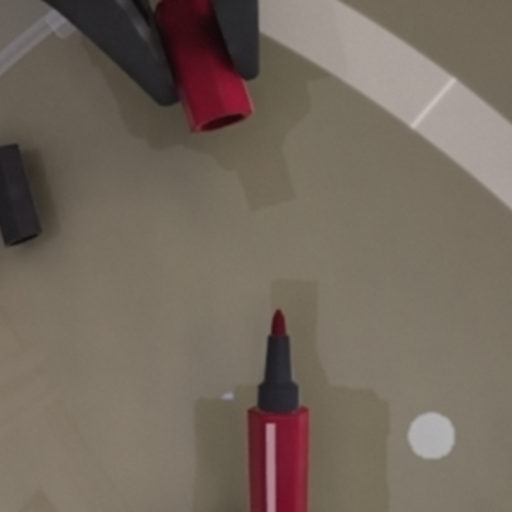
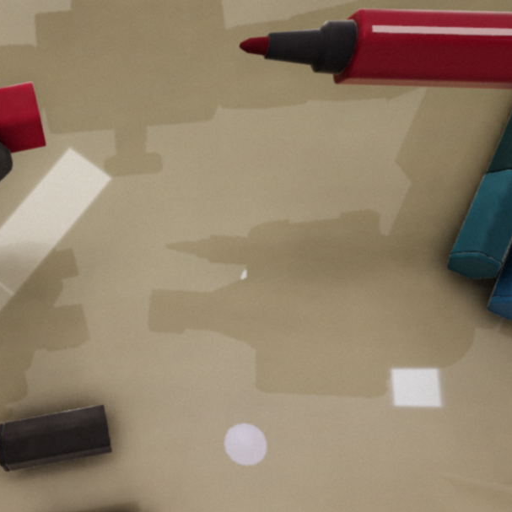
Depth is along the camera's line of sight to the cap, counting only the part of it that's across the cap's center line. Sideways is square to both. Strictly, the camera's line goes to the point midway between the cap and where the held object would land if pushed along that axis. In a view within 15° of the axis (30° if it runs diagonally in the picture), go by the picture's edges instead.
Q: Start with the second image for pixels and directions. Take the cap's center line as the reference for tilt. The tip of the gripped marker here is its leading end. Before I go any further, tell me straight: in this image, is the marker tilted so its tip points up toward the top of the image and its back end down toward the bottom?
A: Yes

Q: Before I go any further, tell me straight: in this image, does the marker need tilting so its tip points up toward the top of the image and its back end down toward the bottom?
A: No

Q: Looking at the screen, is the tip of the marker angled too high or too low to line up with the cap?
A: Too high

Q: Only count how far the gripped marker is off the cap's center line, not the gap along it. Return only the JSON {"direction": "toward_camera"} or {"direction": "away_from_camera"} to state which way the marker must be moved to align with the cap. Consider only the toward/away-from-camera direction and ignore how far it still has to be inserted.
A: {"direction": "away_from_camera"}

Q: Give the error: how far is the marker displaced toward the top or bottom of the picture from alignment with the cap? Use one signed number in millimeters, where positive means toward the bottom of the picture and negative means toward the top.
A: -4.4 mm

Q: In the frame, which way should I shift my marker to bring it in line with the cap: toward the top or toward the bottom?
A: bottom

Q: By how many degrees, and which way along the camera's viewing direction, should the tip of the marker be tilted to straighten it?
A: 12.3° toward the camera

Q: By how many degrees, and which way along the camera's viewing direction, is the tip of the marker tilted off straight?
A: 12.3° away from the camera

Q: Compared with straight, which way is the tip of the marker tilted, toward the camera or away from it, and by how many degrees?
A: Away from the camera, 12.3°
